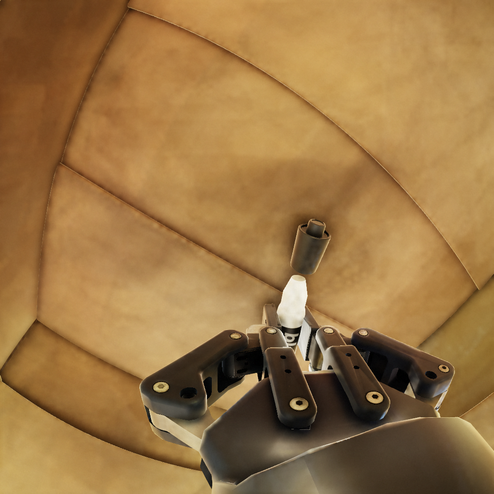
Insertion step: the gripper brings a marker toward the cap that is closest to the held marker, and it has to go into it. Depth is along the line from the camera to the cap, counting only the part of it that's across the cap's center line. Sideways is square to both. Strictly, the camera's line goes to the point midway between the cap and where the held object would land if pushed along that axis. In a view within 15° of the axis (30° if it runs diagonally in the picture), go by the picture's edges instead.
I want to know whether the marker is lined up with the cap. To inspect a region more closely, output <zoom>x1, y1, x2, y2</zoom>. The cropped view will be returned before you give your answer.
<zoom>250, 240, 360, 350</zoom>
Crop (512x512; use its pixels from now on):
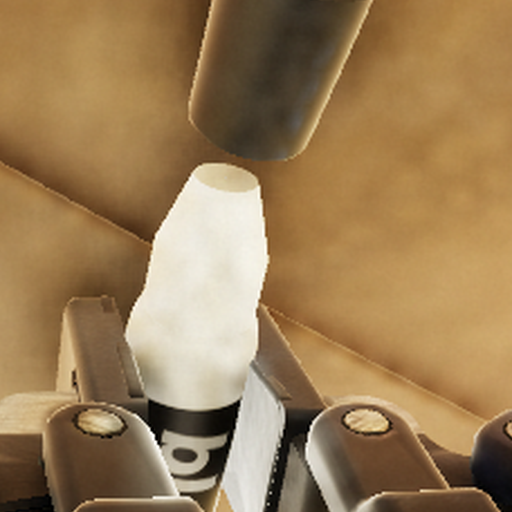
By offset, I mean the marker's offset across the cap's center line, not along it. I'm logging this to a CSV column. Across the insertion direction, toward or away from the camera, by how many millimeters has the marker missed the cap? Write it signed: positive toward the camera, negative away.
5.0
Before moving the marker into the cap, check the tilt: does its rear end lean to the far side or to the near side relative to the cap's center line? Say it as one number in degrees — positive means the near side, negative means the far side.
8
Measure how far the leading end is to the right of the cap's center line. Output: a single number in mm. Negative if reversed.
-0.4
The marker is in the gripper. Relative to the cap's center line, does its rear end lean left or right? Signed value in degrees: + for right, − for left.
7
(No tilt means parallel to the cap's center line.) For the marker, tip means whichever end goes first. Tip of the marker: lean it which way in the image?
Right
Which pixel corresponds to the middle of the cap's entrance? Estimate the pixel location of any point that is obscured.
(247, 124)
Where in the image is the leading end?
(226, 177)
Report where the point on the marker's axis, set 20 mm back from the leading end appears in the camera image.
(196, 316)
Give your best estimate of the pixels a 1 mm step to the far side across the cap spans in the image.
4.0
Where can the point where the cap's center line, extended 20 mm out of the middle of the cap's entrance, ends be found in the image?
(203, 249)
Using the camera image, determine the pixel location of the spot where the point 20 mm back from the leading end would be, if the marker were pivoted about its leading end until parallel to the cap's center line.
(181, 299)
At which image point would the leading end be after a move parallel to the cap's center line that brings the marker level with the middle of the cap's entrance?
(238, 143)
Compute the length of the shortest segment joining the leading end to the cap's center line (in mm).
5.1
